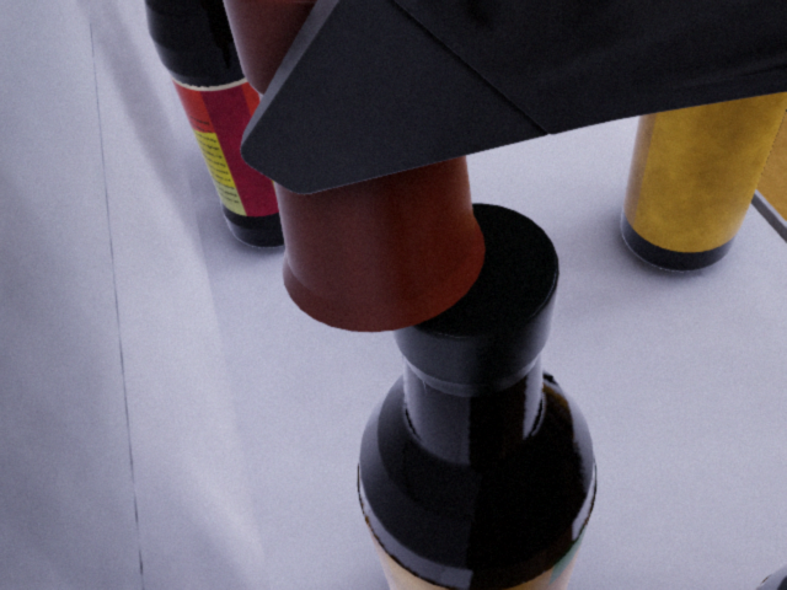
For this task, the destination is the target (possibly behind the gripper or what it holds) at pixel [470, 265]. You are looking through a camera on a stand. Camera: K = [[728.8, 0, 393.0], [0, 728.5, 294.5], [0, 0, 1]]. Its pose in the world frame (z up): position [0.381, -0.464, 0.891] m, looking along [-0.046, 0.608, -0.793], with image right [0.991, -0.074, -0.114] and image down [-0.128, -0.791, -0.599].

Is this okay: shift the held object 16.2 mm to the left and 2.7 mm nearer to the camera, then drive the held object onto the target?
Not yet. That move goes the wrong way. Tilt the held object's tail end 5° nearer to the camera, pivoting on its bottom. Move the held object 16.2 mm to the right and 2.7 mm nearer to the camera. Then guide it straight on.
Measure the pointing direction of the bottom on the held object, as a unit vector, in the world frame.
[-0.01, -0.09, -1.00]
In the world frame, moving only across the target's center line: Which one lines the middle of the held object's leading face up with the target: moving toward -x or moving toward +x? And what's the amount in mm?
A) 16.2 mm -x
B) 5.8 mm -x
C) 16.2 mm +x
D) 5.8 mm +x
C
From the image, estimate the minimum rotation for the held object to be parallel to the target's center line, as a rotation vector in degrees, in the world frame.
[5, -1, 0]
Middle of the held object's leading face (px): (382, 253)
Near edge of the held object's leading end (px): (387, 332)
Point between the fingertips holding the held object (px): (284, 103)
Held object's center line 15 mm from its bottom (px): (372, 191)
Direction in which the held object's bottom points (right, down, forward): [0.11, 0.67, 0.73]
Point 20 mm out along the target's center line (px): (467, 190)
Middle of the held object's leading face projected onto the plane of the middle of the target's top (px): (385, 265)
